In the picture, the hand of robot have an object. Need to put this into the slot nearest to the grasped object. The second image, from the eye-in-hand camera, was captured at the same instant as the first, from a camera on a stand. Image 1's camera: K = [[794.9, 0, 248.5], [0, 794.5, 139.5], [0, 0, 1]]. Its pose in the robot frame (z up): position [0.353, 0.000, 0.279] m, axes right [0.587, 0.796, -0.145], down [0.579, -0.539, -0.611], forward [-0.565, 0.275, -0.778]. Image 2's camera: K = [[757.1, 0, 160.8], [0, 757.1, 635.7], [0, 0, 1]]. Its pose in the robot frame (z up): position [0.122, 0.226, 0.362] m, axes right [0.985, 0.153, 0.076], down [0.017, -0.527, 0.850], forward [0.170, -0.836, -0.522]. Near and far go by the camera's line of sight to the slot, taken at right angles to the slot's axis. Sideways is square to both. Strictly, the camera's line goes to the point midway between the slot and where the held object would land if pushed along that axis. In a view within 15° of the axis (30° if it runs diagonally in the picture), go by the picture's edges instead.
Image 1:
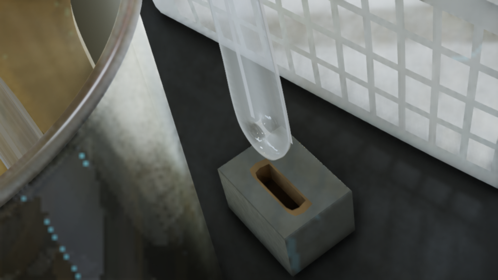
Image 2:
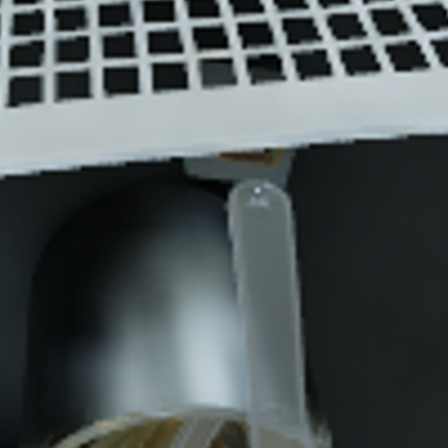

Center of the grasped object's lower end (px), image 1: [268, 153]
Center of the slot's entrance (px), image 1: [279, 187]
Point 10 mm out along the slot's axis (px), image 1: [276, 171]
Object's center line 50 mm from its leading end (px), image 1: [243, 39]
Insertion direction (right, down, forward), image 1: [0.15, 0.61, 0.78]
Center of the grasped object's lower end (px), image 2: [256, 186]
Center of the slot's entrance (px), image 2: [248, 151]
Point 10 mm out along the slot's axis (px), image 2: [252, 164]
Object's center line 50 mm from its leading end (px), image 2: [264, 253]
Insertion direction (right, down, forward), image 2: [-0.08, -0.85, 0.52]
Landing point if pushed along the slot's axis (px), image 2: [248, 156]
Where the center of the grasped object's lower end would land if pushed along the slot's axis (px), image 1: [276, 190]
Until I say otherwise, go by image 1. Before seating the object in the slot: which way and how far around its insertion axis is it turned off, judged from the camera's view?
counterclockwise 6°
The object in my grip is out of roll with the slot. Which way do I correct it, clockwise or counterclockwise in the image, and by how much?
Clockwise, by 6°.
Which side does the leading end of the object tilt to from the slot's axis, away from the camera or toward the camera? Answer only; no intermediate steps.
Toward
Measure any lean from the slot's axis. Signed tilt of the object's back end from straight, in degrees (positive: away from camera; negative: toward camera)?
+7°
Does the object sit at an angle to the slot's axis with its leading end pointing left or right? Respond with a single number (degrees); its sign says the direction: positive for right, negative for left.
0
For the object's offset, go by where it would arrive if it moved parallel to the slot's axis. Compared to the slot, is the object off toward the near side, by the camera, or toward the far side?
Toward the near side, 1.3 mm.
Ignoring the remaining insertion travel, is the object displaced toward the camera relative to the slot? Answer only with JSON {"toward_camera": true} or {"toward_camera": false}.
{"toward_camera": true}
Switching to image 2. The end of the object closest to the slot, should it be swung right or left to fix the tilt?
It should be swung left.
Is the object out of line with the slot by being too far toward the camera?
No
